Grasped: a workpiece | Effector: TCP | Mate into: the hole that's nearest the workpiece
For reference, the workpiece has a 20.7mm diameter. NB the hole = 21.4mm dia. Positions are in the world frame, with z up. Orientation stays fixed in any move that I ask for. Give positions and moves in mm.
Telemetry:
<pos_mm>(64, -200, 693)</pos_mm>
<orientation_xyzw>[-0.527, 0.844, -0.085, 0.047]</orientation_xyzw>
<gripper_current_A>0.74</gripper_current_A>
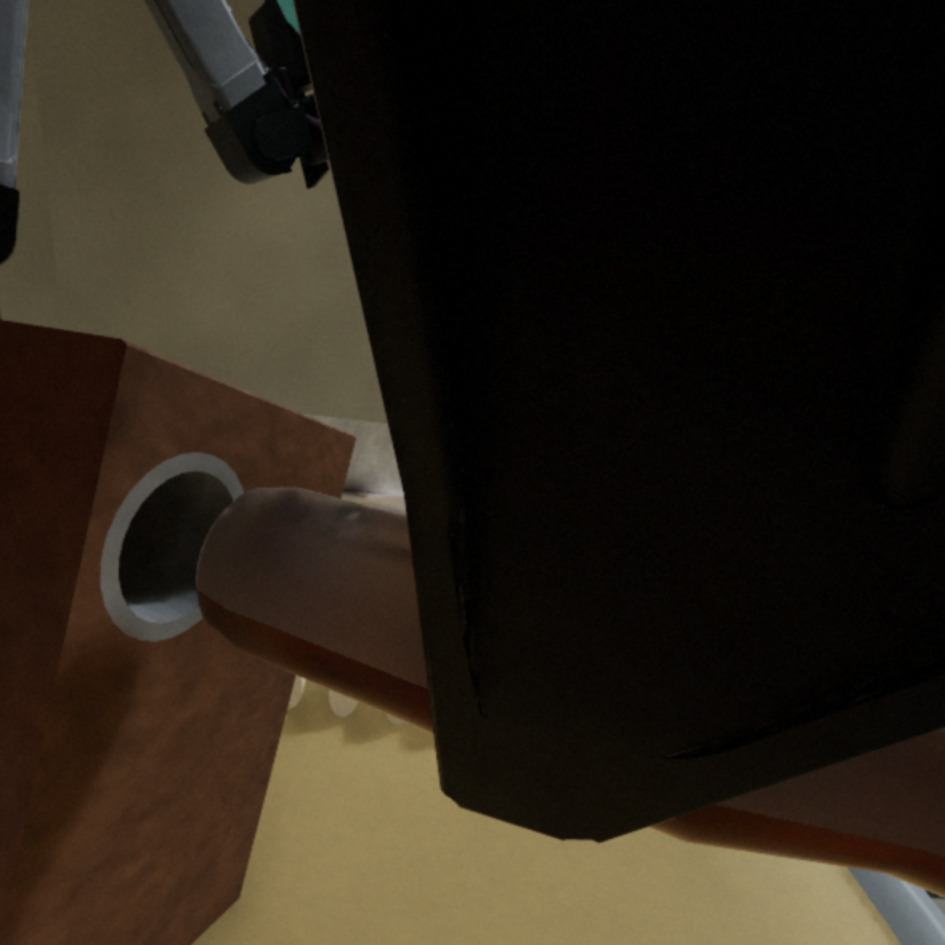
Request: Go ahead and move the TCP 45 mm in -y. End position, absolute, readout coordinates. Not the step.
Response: (64, -245, 693)
